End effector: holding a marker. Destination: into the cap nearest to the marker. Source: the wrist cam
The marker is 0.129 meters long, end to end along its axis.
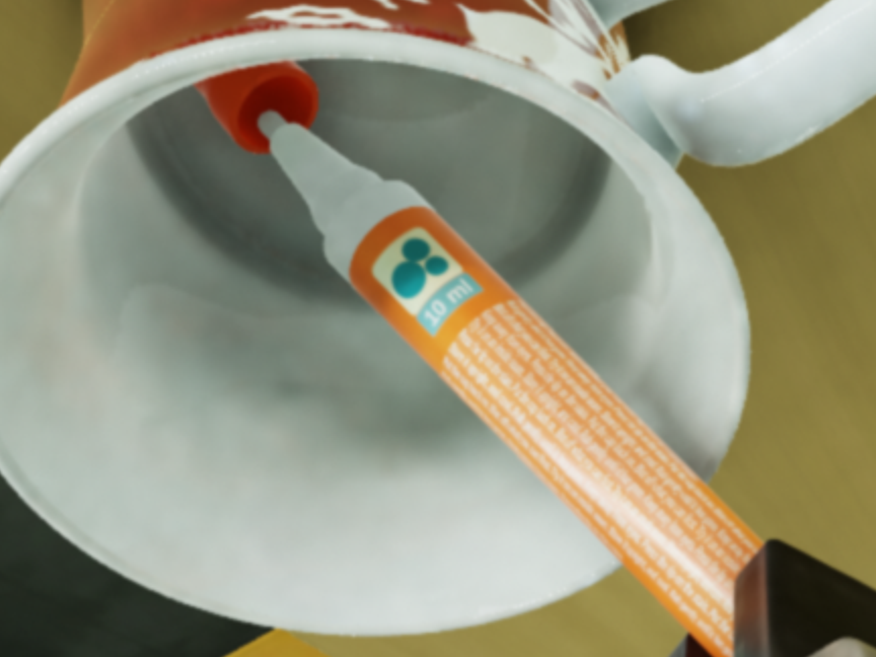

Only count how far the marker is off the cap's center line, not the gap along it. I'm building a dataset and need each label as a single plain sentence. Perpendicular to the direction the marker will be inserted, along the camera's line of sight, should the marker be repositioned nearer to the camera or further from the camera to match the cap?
It should be repositioned further from the camera.
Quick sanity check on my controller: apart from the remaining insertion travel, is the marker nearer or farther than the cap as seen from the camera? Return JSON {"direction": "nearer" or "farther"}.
{"direction": "nearer"}
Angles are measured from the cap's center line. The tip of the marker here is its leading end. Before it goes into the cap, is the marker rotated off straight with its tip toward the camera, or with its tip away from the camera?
It's rotated with its tip away from the camera.
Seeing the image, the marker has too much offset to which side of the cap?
The left
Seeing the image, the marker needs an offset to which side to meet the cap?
The right
